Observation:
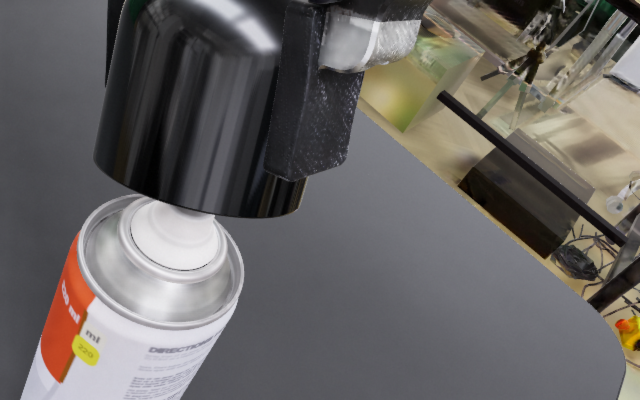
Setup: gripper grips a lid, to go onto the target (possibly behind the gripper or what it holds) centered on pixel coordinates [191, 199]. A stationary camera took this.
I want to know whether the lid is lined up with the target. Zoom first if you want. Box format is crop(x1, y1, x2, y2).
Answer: crop(20, 0, 390, 370)
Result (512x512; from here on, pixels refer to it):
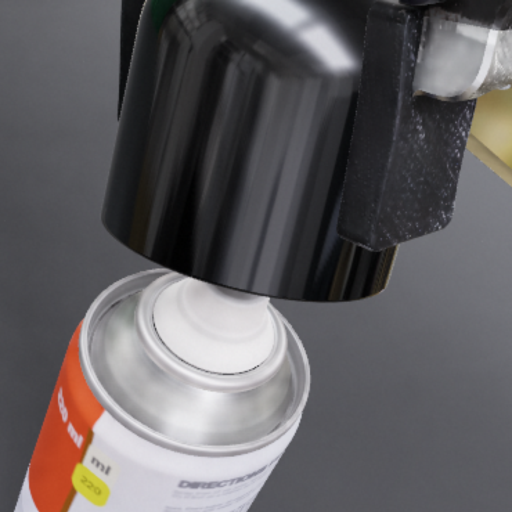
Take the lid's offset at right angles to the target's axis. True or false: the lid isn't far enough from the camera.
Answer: True
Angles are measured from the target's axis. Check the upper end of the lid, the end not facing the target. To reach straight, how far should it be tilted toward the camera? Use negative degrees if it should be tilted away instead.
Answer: 22°
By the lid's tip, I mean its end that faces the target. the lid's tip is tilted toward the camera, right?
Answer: yes
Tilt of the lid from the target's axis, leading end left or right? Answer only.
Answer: right
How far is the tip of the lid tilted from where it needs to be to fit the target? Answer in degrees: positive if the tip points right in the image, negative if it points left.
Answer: +11°
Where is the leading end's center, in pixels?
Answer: (250, 243)
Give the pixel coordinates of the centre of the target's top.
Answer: (237, 276)
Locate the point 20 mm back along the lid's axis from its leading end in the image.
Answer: (275, 139)
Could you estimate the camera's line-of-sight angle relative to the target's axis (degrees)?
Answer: 48
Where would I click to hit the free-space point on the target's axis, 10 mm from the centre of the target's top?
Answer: (254, 241)
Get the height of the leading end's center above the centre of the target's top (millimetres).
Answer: 15
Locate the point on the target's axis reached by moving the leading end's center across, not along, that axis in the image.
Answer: (263, 222)
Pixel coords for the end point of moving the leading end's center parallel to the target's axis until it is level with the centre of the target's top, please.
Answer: (224, 298)
